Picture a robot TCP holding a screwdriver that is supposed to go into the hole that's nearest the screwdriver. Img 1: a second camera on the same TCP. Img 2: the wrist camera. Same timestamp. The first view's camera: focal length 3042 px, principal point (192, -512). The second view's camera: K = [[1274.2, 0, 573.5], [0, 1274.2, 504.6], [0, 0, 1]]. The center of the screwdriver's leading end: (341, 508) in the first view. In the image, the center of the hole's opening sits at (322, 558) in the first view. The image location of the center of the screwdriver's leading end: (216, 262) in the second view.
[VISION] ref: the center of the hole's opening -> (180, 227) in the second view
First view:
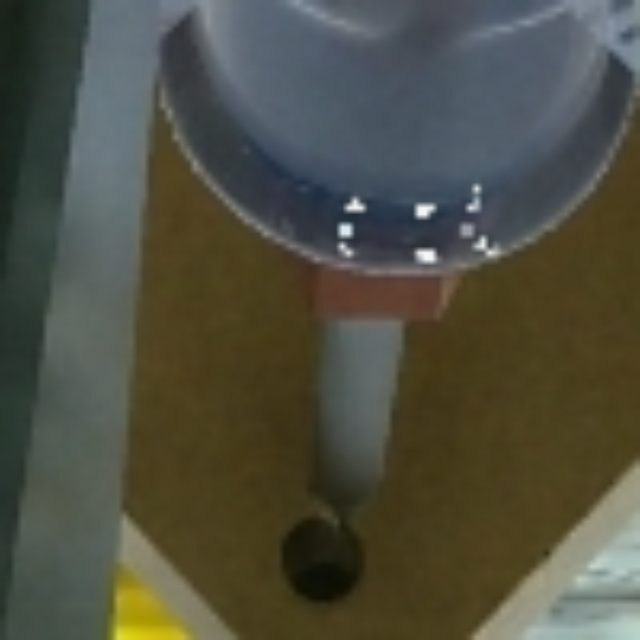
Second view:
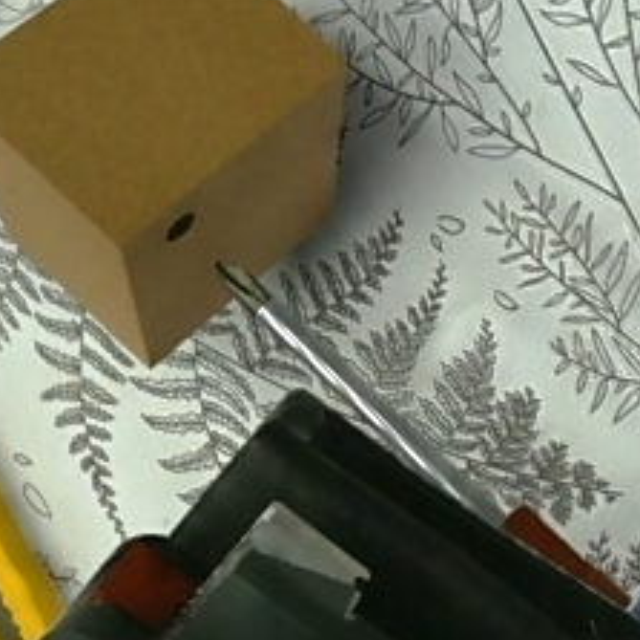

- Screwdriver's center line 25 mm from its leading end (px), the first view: (354, 403)
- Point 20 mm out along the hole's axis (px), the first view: (319, 502)
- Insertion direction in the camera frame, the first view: [0.05, 0.48, 0.88]
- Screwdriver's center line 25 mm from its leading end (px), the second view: (339, 377)
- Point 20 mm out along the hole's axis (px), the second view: (279, 319)
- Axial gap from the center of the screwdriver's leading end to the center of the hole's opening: 6.6 mm
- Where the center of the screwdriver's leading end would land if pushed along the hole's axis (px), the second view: (184, 232)
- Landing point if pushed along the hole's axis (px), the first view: (342, 526)
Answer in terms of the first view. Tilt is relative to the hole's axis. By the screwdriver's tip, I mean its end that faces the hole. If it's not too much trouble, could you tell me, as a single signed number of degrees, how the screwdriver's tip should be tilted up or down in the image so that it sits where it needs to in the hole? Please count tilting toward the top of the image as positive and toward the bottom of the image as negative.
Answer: +4°
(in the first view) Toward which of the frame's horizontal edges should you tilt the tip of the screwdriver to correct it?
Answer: Toward the top edge
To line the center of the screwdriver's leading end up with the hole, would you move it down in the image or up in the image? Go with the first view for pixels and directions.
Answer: Down
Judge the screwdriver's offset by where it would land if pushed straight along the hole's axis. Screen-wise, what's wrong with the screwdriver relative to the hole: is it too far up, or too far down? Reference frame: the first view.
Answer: It's too far up on the screen.
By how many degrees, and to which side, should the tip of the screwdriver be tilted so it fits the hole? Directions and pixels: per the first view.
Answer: 2° to the right
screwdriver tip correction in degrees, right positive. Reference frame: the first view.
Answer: 2
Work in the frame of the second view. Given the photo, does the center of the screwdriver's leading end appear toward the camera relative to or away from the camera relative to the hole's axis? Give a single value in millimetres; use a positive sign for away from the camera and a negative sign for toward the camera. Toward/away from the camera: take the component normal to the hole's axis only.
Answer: 2.5
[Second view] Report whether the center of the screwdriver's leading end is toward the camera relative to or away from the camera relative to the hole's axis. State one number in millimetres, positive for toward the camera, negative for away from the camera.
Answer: -2.5
